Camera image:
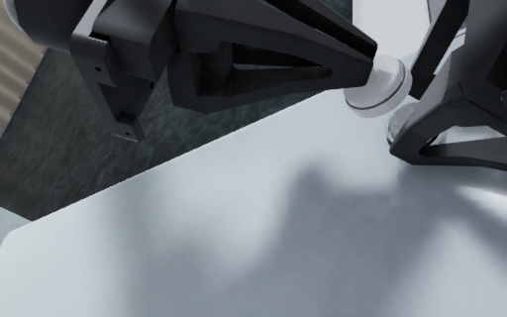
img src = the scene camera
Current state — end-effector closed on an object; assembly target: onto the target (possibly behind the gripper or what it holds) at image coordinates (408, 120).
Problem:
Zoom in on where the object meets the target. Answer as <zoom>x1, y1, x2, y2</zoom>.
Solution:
<zoom>340, 30, 470, 160</zoom>
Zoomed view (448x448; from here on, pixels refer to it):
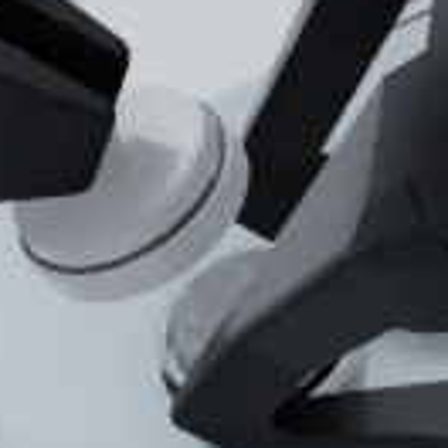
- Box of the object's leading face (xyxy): [36, 120, 250, 305]
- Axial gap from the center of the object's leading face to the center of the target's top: 26 mm
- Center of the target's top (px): (237, 311)
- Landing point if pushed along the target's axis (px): (227, 322)
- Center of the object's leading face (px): (139, 211)
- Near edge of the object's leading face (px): (187, 273)

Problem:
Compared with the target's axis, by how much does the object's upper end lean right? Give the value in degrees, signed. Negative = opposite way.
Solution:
1

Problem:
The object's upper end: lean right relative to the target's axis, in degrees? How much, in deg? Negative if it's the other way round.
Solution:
1

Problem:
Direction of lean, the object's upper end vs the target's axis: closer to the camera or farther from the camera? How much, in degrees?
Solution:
Farther, 1°
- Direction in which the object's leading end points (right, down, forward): [0.61, 0.53, 0.59]
